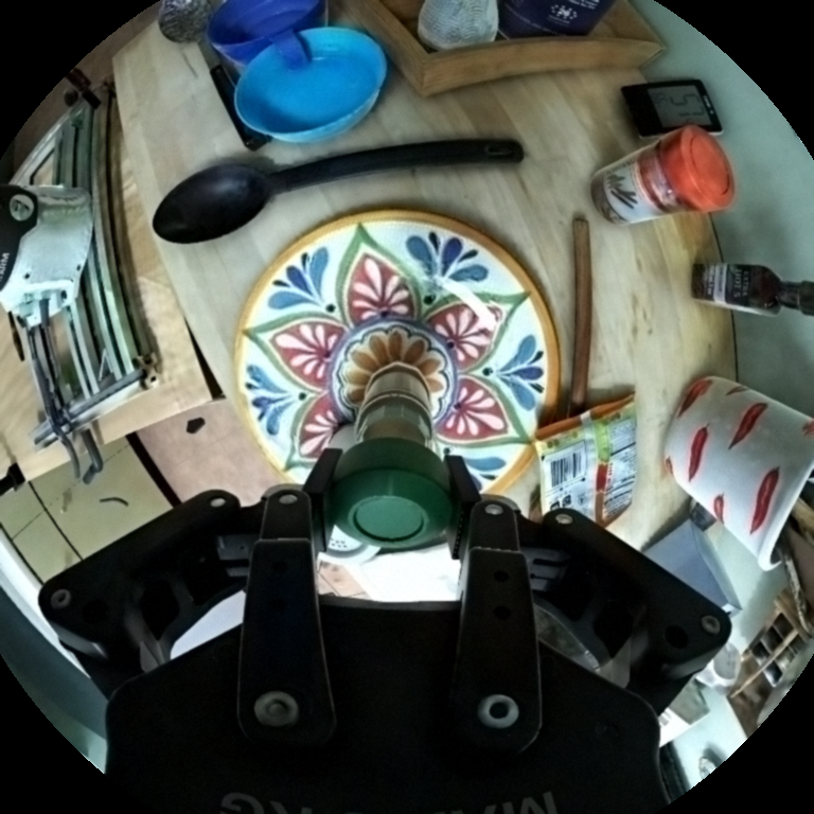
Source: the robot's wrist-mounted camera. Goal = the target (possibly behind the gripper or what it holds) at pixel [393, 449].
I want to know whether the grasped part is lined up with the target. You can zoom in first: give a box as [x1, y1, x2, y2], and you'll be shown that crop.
[250, 350, 470, 570]
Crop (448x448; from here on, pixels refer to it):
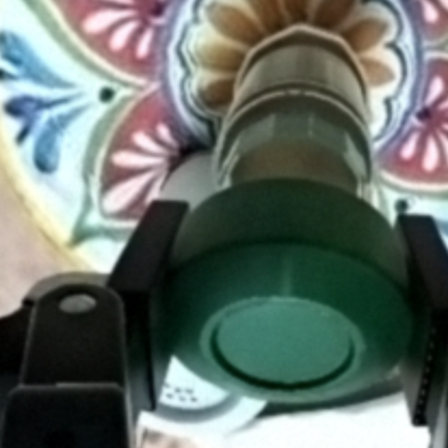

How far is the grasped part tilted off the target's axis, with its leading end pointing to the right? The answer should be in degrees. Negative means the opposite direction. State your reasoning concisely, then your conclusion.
Leading end at [288, 267]
10 mm back along its center line: [285, 310]
If it were straight, that would be at [286, 299]
The difference has a component of 0.1 px to the left
At about 6.21 px/mm, that's 0.1 / 6.21 = 0.0 mm
Its rear end leans asin(0.0 / 10) = 0° that way
=> 0

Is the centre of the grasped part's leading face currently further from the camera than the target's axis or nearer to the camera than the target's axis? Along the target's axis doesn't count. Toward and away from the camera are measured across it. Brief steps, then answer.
Leading end at [288, 267], target at [292, 203]
Gap along the axis ≈ 35.5 mm
Pushed straight on, it lands at [294, 181]
Its miss has a component of 21.4 px nearer to the camera
Scale that way ≈ 4.02 px/mm
Offset = 21.4 / 4.02 = 5.3 mm
=> nearer

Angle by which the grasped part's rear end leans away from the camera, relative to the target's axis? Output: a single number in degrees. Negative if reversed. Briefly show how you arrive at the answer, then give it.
If it were straight, the grasped part would be seen about 32° from end-on
It's seen about 45° from end-on
Its rear end leans 45 - 32 = 13° further from the camera, so its leading end points nearer to the camera
=> 13

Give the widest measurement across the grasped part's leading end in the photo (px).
230 px

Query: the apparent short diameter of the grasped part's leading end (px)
161 px

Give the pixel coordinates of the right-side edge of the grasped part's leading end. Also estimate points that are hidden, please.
[403, 274]

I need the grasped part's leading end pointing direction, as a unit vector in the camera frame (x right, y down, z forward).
[0.02, -0.53, 0.85]
